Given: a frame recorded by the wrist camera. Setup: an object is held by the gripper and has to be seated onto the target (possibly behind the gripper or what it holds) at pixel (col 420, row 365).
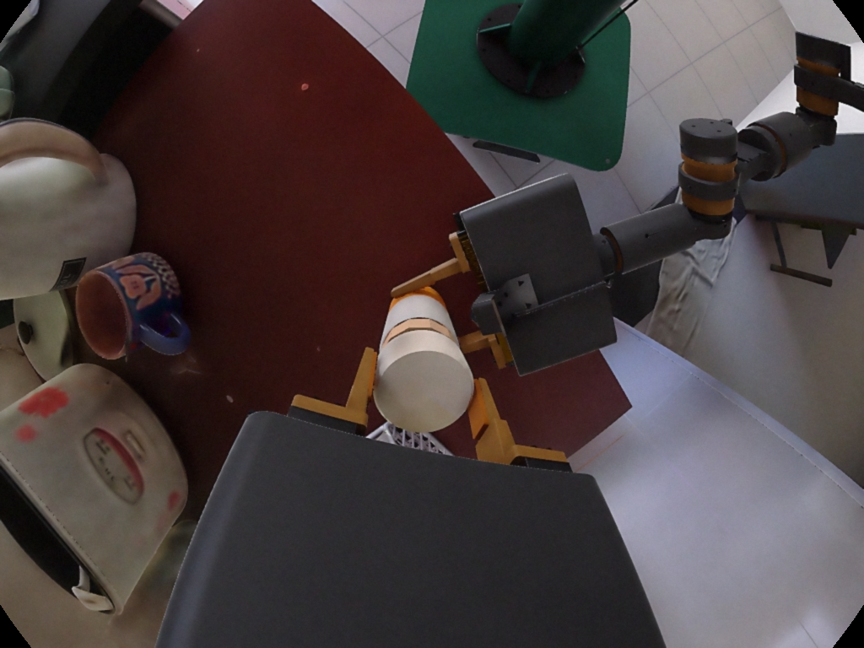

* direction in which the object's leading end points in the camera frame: [-0.12, -0.33, 0.94]

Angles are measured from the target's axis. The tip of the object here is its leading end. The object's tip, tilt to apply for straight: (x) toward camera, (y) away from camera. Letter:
y

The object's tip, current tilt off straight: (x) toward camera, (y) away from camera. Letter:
x
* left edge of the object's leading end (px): (374, 376)
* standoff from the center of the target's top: 11.0 mm

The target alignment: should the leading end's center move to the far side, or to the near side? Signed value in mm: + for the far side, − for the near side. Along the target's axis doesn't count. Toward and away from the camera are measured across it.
0.0

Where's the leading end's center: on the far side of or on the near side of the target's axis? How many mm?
0.0 mm

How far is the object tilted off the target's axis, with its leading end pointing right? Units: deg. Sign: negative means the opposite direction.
-4

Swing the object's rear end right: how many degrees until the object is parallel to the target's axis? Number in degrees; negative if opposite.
-4
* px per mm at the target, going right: 1.7
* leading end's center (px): (420, 373)
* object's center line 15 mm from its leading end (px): (423, 386)
